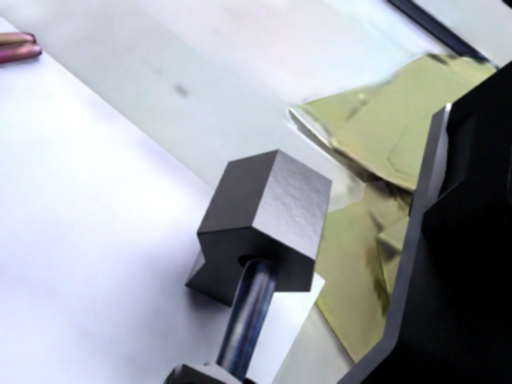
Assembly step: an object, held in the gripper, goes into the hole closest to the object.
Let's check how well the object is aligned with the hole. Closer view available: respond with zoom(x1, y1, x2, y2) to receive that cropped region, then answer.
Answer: zoom(160, 214, 330, 384)
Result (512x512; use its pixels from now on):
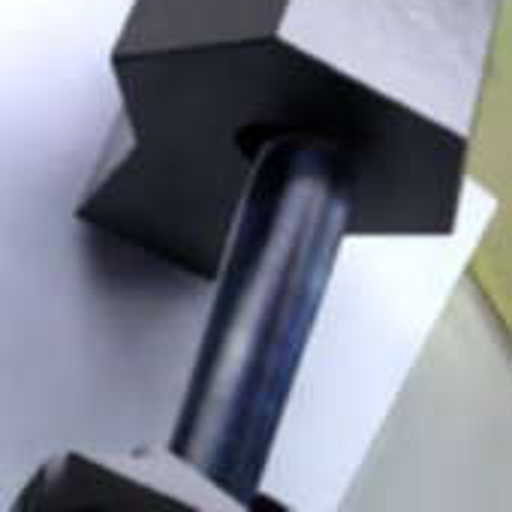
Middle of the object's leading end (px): [312, 155]
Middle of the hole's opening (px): [286, 151]
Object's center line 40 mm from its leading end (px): [226, 417]
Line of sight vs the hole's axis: 64 degrees
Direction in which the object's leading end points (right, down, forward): [0.29, -0.75, 0.60]
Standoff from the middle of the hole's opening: 1.3 mm
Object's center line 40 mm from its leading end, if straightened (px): [231, 419]

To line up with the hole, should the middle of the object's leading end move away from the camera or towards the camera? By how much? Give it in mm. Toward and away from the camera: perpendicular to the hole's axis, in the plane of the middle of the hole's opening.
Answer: Away, 4.2 mm

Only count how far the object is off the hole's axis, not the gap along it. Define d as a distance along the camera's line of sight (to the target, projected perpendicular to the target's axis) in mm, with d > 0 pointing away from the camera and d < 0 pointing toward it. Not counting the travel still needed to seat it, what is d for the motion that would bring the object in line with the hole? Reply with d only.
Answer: 4.2

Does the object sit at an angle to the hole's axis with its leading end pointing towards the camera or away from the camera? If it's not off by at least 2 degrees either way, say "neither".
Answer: neither
